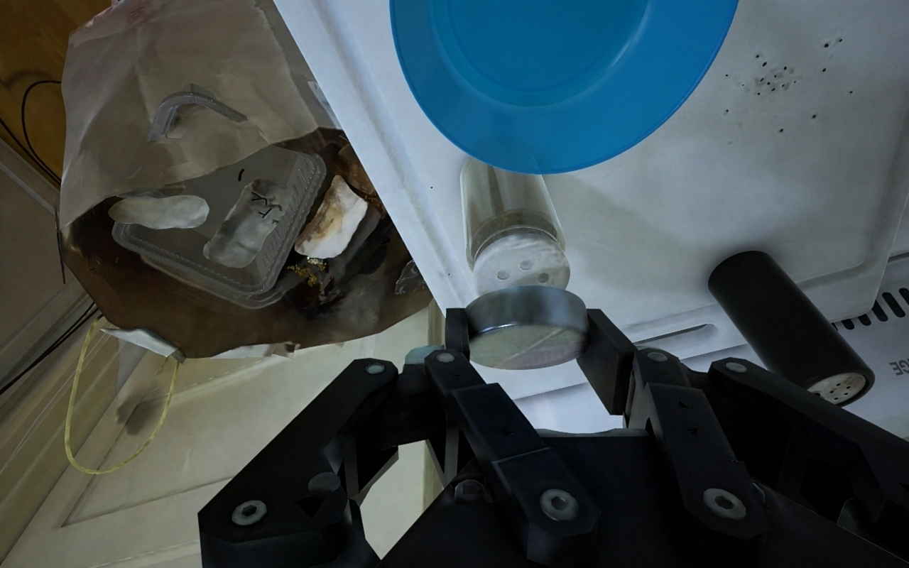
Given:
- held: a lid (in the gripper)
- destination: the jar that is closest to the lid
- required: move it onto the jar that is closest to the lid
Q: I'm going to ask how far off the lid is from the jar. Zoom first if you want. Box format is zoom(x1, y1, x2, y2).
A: zoom(420, 210, 620, 410)
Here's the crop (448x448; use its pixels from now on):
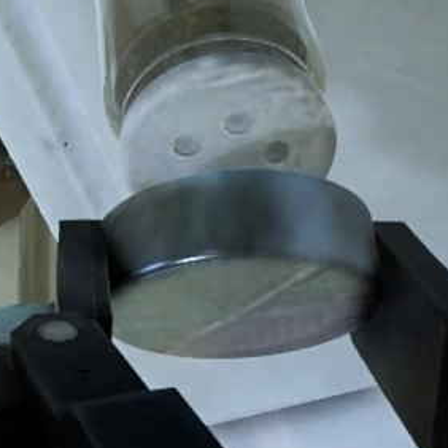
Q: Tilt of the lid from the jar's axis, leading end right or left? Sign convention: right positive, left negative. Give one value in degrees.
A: 6
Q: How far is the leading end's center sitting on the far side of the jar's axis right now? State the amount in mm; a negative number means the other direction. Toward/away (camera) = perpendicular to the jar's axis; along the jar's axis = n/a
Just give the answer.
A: 0
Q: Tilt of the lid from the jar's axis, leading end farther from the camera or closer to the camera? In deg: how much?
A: 20° closer
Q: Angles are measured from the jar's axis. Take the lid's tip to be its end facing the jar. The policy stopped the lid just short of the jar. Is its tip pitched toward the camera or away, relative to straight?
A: Its tip is pitched toward the camera.
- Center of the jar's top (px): (228, 159)
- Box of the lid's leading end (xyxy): [95, 166, 371, 286]
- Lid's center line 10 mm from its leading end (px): (236, 290)
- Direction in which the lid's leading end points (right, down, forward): [-0.01, -0.87, 0.49]
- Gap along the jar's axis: 18 mm
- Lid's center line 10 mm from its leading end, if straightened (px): (240, 278)
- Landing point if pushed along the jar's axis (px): (216, 162)
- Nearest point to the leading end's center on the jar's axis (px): (244, 230)
